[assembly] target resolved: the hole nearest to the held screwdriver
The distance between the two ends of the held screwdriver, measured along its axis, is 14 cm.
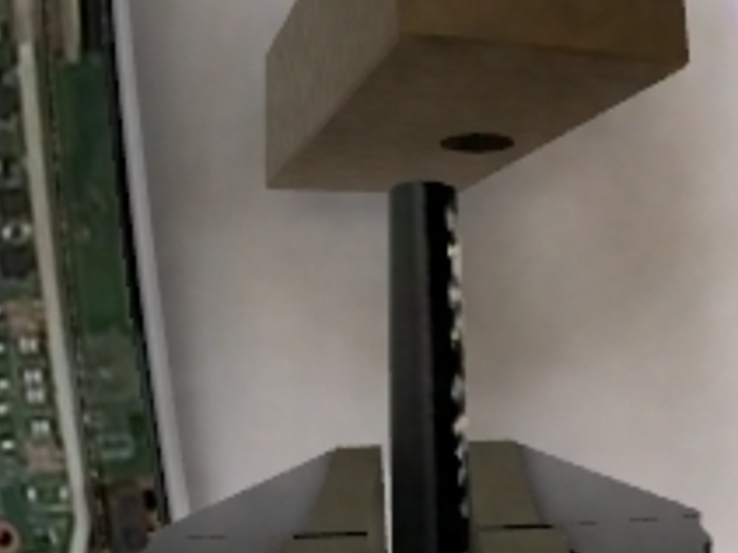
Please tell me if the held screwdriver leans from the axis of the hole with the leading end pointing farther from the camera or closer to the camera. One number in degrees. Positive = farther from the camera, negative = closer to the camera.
5

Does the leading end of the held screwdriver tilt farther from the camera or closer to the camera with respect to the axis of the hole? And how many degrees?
5° farther

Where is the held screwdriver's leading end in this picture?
(423, 191)

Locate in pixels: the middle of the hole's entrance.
(478, 143)

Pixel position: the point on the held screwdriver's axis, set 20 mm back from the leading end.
(427, 340)

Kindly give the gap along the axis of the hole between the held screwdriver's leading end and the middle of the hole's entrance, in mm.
7

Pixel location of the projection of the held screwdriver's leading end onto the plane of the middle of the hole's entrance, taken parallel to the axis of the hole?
(421, 141)

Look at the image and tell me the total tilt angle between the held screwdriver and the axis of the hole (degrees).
5
